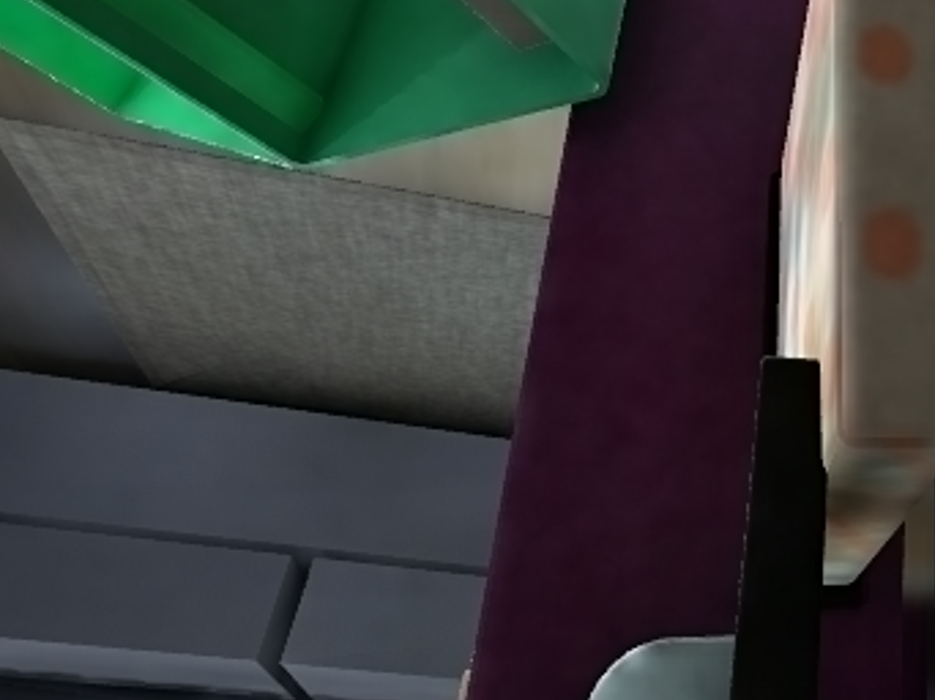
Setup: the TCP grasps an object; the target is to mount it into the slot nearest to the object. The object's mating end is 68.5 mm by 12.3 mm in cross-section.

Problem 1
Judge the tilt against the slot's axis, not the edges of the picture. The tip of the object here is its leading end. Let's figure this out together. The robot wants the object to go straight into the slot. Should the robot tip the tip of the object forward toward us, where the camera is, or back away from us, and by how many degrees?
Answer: Forward toward us, 4 degrees.
